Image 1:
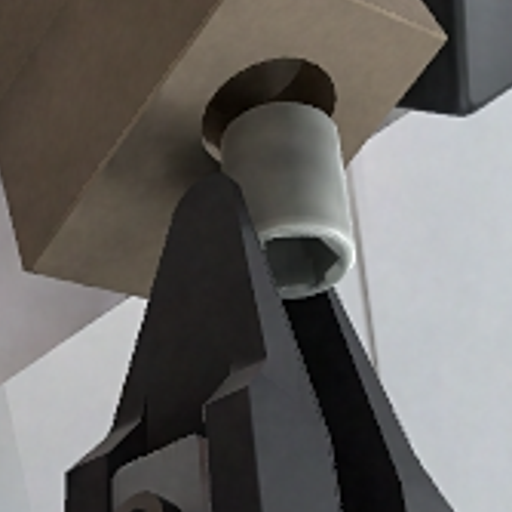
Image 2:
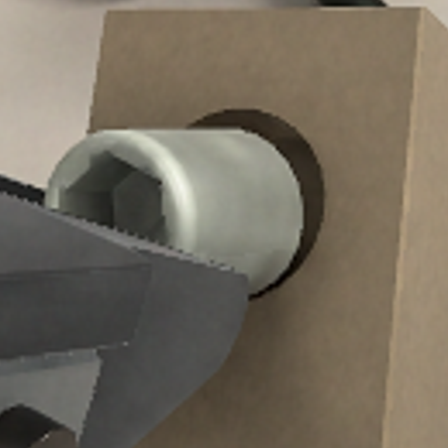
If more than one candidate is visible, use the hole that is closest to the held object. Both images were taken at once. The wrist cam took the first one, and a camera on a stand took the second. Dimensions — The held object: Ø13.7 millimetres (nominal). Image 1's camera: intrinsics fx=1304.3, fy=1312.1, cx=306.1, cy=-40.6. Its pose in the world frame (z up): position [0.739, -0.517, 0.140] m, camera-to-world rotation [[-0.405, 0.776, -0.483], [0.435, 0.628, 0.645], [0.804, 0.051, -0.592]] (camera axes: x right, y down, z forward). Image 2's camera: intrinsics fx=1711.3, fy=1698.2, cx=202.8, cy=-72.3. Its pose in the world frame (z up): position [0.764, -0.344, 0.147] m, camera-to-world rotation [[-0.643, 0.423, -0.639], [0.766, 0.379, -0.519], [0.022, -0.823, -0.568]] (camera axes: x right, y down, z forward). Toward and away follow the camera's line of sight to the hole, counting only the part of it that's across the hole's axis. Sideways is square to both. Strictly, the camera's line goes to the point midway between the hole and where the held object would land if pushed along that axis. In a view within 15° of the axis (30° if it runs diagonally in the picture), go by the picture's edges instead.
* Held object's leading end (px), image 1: (279, 137)
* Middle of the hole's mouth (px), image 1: (269, 114)
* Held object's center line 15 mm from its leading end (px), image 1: (290, 244)
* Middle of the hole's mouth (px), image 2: (231, 204)
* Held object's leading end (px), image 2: (234, 211)
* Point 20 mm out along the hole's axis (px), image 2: (127, 149)
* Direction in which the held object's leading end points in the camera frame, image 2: [0.53, 0.10, 0.84]
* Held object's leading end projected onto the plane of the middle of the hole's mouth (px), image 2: (244, 217)
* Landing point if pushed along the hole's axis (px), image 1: (273, 124)
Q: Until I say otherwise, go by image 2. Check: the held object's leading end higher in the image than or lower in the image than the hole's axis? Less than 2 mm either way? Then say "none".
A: none
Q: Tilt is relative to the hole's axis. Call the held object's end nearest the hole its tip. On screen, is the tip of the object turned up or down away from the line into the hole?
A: up
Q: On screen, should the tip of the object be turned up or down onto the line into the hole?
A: down
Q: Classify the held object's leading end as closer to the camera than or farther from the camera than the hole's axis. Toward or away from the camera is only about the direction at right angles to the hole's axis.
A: Closer
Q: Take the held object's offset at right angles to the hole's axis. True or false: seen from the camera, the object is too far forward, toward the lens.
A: True
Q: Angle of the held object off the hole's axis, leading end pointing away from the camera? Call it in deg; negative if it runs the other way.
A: -1
